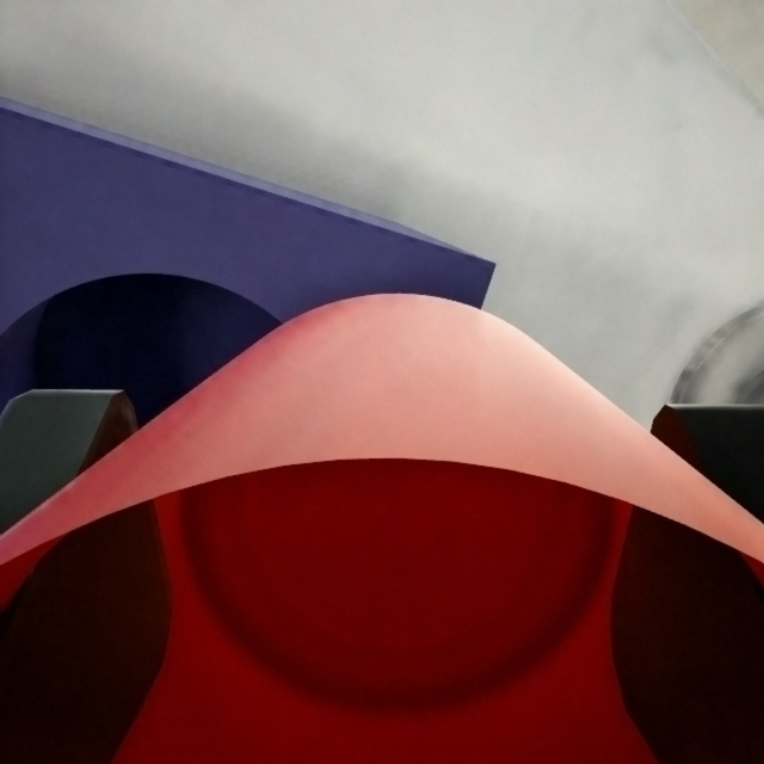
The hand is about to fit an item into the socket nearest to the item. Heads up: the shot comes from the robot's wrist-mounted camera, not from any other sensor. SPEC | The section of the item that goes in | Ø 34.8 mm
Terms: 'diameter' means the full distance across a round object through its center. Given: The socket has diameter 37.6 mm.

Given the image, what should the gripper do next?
Swing the item's back end 11° right and 7° farther from the camera, pivoting on its leading end. Move the item 20.5 mm left. Then push it straight in.
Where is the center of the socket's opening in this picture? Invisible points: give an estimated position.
x=155, y=461
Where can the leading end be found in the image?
x=396, y=506
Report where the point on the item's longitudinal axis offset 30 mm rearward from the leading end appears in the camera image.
x=393, y=698
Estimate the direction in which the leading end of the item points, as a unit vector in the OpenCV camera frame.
[0.02, -0.17, 0.99]
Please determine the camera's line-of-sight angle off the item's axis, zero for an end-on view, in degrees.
18°
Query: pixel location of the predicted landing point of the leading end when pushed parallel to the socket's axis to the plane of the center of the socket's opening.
x=357, y=430
